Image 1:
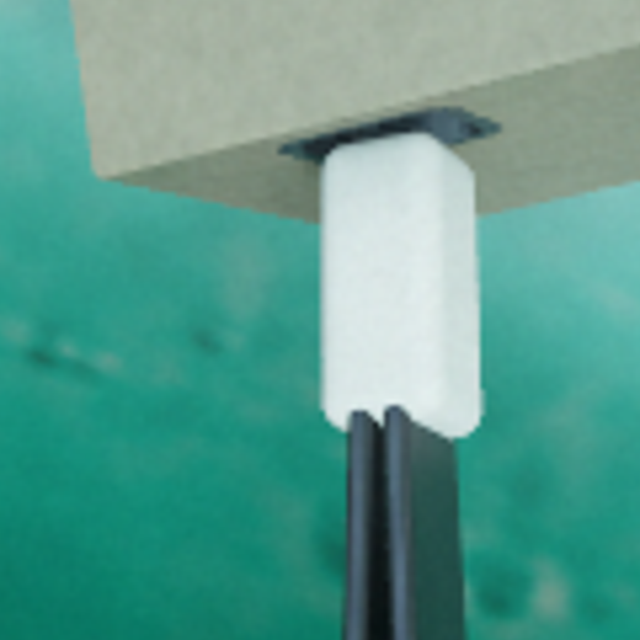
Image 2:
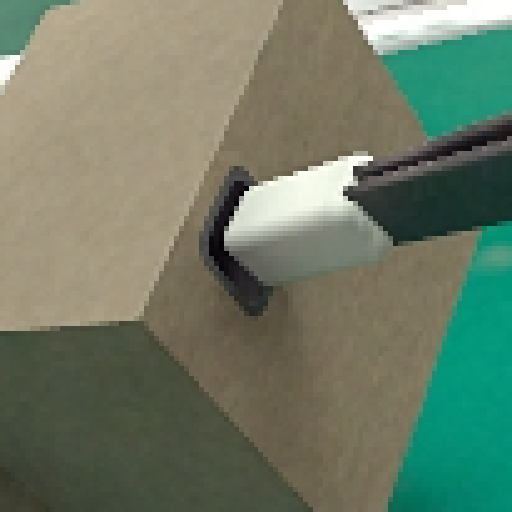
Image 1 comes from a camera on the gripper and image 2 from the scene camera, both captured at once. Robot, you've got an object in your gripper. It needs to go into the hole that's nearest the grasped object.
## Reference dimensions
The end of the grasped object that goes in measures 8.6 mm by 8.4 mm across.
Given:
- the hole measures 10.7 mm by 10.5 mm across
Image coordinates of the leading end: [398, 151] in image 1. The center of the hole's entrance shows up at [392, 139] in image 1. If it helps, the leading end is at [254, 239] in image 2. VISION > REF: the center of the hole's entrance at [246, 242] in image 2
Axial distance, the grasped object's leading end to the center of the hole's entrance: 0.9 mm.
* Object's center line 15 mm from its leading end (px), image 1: [402, 372]
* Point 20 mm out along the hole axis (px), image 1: [440, 438]
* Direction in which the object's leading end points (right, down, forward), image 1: [-0.01, -0.95, 0.33]
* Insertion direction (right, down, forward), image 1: [-0.15, -0.97, 0.17]
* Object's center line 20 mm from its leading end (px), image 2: [388, 202]
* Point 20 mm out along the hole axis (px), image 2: [406, 223]
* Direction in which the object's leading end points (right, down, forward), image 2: [-0.64, 0.05, 0.76]
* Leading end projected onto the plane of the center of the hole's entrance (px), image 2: [247, 240]
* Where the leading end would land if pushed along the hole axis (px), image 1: [396, 138]
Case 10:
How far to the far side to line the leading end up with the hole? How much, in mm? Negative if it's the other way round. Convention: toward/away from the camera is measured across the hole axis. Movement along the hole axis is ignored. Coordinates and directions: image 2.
0
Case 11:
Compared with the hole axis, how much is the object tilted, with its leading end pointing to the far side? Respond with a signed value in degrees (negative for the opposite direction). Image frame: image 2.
11
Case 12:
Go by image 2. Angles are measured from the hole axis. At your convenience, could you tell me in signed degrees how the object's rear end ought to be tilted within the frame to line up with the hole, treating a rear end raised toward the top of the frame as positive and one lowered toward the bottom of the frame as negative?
-6°
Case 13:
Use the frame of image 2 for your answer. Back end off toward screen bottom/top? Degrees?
Toward screen top, 6°
